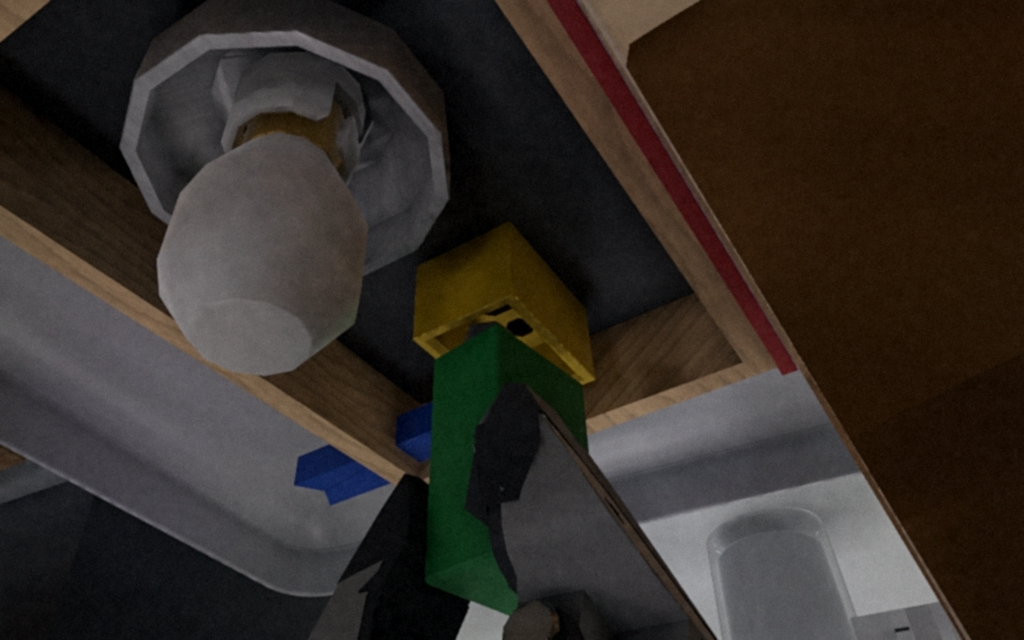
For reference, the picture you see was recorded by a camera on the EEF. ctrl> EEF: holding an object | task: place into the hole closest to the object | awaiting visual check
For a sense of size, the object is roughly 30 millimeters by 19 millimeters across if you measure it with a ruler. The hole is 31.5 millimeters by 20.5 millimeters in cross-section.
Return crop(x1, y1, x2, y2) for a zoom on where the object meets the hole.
crop(270, 90, 820, 640)
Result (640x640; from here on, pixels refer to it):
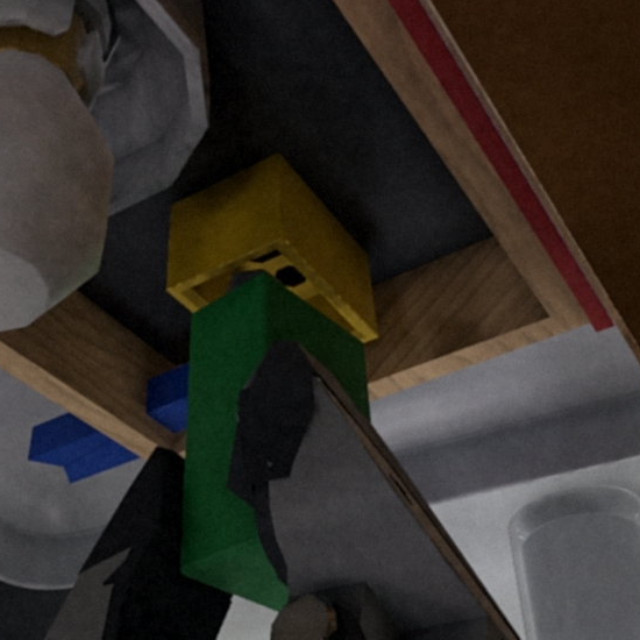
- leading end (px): (273, 297)
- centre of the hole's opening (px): (276, 315)
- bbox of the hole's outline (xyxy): [182, 249, 363, 370]
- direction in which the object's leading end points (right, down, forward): [-0.03, -0.77, 0.64]
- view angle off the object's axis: 52°
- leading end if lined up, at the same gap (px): (277, 327)
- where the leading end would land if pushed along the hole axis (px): (272, 285)
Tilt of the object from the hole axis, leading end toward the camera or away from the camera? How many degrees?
0°
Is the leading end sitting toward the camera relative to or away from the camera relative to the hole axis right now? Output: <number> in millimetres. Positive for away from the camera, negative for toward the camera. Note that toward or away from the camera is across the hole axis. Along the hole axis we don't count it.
-9.7
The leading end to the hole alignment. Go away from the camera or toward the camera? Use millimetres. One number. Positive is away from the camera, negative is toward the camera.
9.7
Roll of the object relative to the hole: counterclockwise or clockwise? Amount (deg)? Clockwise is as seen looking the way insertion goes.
counterclockwise, 9°
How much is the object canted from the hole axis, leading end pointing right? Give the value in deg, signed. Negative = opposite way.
1
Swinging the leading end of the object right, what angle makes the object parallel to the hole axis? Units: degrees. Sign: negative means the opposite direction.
-1
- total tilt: 1°
